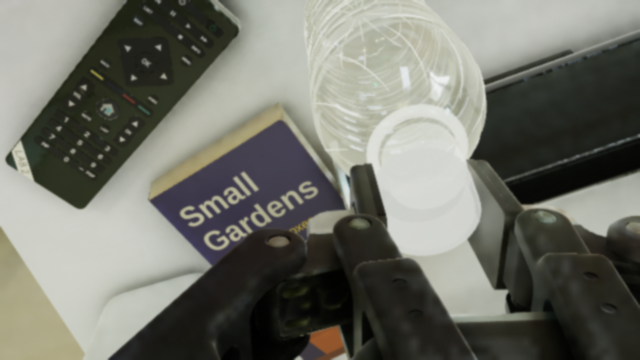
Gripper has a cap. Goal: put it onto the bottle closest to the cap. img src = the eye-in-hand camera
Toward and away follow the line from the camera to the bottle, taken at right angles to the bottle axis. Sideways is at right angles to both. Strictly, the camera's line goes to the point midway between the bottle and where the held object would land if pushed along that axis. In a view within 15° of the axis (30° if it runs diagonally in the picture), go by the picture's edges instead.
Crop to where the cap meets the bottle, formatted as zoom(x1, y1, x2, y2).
zoom(340, 80, 510, 250)
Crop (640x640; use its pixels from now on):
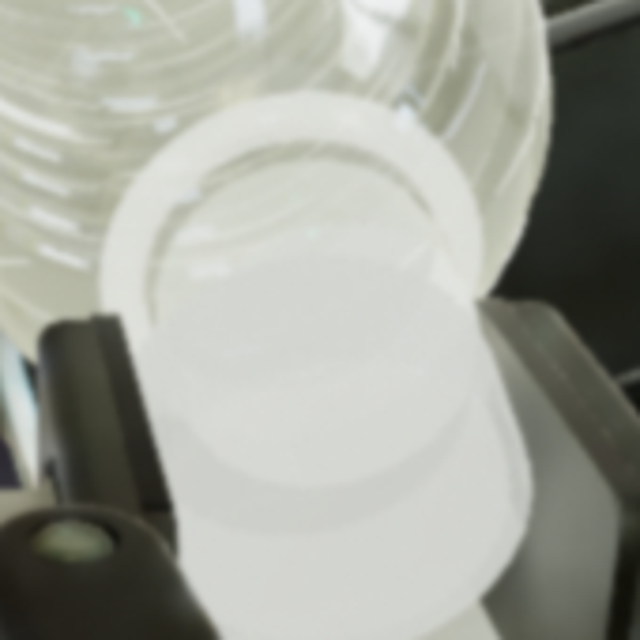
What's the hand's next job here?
Swing the cap's back end 4° right and 5° to the near side, pivoting on its leading end. Move the cap 3.2 mm right and 1.0 mm to the near side. Then push it straight on.
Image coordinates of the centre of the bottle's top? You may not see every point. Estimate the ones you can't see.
(328, 359)
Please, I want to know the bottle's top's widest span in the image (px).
315 px
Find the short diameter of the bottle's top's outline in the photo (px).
259 px
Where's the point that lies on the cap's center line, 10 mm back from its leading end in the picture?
(325, 494)
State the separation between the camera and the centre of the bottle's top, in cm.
16.9 cm
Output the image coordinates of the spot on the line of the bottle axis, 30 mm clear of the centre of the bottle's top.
(425, 587)
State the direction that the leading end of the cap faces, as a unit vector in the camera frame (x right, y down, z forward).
[-0.02, -0.60, 0.80]
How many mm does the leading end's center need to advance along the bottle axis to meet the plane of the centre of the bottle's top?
3.9 mm
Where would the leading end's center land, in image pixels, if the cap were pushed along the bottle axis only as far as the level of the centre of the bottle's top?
(293, 384)
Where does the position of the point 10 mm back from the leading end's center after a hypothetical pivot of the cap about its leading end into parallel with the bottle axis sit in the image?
(331, 481)
